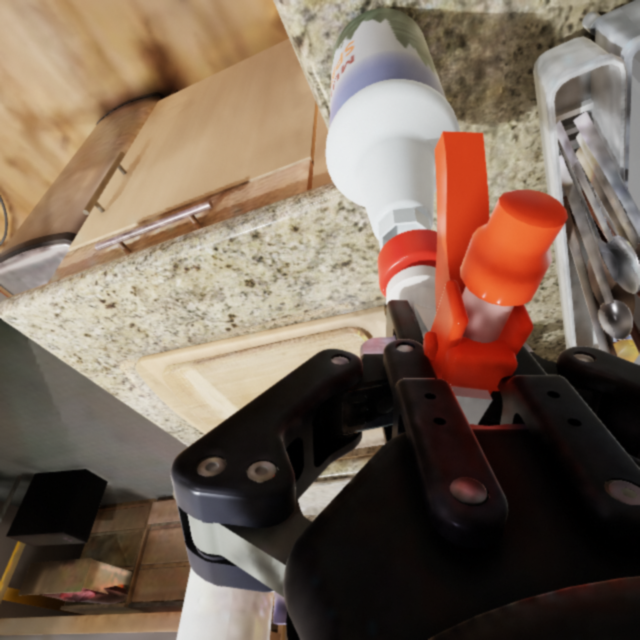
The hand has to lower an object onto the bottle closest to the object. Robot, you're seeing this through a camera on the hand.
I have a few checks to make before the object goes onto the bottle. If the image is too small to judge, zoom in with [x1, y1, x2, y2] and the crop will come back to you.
[290, 160, 600, 470]
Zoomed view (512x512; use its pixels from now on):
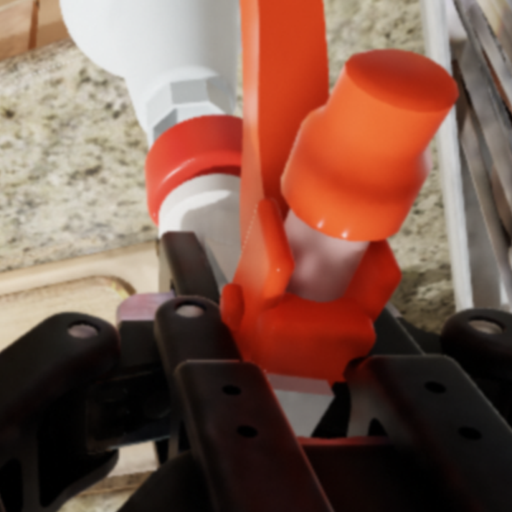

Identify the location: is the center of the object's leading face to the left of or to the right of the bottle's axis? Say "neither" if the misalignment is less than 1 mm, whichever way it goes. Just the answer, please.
Right

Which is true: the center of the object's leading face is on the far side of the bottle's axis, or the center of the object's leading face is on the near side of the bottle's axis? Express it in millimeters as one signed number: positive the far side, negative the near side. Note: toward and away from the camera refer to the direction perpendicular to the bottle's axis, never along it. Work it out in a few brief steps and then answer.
Leading end at [208, 165], bottle at [190, 136]
Gap along the axis ≈ 33.1 mm
Pushed straight on, it lands at [195, 88]
Its miss has a component of 46.2 px to the near side
Scale that way ≈ 2.65 px/mm
Offset = 46.2 / 2.65 = 17.4 mm
So: -17.4
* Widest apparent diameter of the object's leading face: 130 px
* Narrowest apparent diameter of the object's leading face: 94 px
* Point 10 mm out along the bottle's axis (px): [193, 158]
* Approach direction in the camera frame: [0.03, -0.76, 0.65]
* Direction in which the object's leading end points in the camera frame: [0.03, -0.75, 0.66]
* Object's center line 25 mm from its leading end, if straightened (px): [219, 235]
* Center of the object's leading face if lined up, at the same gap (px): [201, 213]
